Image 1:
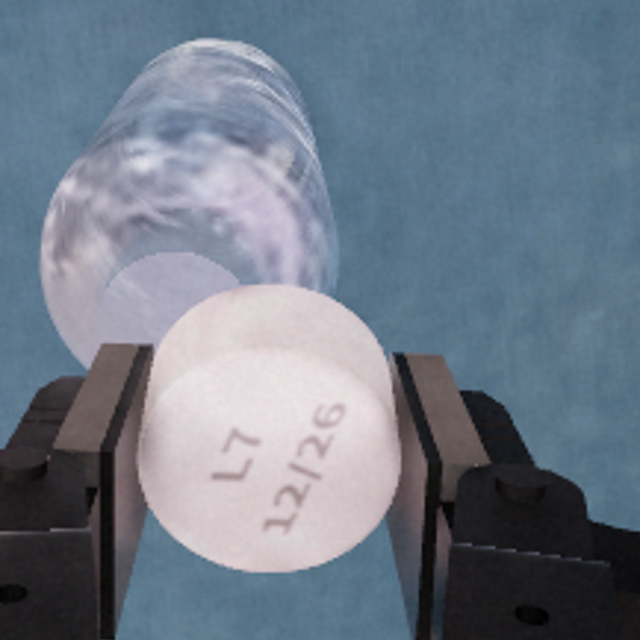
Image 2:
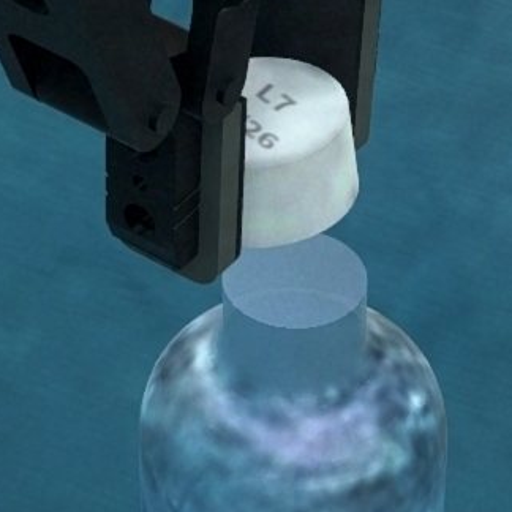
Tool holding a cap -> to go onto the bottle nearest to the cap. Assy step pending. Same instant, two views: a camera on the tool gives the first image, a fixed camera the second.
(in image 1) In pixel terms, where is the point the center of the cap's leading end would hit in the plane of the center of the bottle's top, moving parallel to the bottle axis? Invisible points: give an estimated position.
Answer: x=266, y=314
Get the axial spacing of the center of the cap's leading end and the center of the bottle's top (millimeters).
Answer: 32.3
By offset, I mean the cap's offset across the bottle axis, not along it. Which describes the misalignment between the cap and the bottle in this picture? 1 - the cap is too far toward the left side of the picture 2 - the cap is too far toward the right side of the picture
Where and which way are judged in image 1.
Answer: 2
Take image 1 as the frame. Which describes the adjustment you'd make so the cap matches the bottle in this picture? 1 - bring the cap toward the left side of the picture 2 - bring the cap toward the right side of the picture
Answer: 1
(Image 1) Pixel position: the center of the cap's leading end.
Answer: x=269, y=392
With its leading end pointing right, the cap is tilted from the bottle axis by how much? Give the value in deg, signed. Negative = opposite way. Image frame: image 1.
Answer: 1
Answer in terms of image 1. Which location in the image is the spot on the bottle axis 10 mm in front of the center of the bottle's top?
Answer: x=172, y=351
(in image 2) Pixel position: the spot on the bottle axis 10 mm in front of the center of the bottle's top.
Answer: x=295, y=236
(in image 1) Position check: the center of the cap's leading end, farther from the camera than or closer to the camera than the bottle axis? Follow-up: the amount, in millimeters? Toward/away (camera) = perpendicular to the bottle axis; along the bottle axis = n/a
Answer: 3.7 mm closer
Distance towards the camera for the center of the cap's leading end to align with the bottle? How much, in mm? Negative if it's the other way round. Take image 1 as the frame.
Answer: -3.7
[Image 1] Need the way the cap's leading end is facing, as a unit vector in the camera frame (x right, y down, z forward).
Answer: [0.03, -0.36, 0.93]
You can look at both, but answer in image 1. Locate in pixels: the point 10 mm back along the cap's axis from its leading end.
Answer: x=269, y=433
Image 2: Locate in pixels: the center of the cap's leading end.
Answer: x=264, y=192
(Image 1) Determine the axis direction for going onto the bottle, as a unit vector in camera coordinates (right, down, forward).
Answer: [0.01, -0.23, 0.97]
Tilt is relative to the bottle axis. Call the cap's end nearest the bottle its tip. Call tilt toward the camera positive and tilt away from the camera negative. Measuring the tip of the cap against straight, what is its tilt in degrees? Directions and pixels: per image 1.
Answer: +8°
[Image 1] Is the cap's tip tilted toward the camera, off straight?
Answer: Yes.
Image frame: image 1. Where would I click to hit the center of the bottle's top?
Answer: x=176, y=329
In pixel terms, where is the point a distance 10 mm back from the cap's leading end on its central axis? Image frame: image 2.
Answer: x=258, y=144
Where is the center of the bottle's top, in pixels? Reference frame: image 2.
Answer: x=294, y=278
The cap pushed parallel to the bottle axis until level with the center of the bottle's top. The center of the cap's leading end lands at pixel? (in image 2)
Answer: x=261, y=330
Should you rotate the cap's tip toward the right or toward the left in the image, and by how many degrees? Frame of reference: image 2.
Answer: Toward the left, 6°
